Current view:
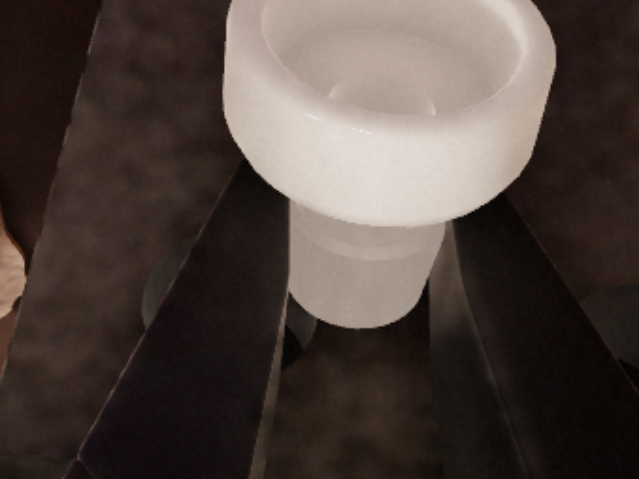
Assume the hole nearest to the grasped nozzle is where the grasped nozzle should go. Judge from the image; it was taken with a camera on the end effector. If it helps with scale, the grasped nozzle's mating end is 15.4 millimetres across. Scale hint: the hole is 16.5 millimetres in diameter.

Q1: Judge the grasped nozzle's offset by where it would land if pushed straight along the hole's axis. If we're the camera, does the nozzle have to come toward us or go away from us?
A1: away from us

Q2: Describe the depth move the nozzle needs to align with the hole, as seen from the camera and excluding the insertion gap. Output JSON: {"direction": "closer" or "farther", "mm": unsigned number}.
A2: {"direction": "farther", "mm": 1.4}

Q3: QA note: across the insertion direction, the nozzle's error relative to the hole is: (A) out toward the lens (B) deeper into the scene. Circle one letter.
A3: A

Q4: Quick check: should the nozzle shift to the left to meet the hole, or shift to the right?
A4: It should shift to the left.

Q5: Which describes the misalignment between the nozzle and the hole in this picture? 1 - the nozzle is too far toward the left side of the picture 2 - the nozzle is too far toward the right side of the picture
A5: 2

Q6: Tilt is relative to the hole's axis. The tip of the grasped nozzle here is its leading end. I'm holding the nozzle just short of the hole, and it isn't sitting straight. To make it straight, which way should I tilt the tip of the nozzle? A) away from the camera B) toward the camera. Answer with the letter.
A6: A

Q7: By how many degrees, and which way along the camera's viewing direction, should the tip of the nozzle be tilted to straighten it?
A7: 16° away from the camera

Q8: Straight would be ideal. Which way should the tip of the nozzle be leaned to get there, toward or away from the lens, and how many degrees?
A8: Away from the lens, 16°
